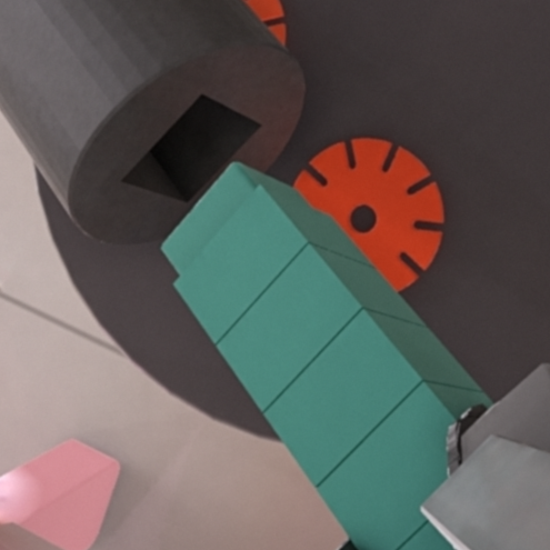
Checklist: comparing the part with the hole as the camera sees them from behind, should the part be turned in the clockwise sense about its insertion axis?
Yes
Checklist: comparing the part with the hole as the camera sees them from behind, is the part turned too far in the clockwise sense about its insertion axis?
No
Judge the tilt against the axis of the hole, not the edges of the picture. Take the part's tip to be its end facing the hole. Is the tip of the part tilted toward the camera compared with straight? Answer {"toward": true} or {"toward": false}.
{"toward": false}
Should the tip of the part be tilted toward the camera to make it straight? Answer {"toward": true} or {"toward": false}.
{"toward": true}
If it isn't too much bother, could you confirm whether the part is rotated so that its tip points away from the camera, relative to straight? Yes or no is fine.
Yes
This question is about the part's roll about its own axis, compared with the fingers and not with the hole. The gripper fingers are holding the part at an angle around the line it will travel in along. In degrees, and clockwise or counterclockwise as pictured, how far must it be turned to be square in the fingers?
7 degrees, clockwise
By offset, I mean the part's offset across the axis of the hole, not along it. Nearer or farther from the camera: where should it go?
farther
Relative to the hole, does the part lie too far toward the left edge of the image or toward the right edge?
It lies too far toward the left edge.
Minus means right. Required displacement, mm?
-2 mm
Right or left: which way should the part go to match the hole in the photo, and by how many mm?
Right, 2 mm
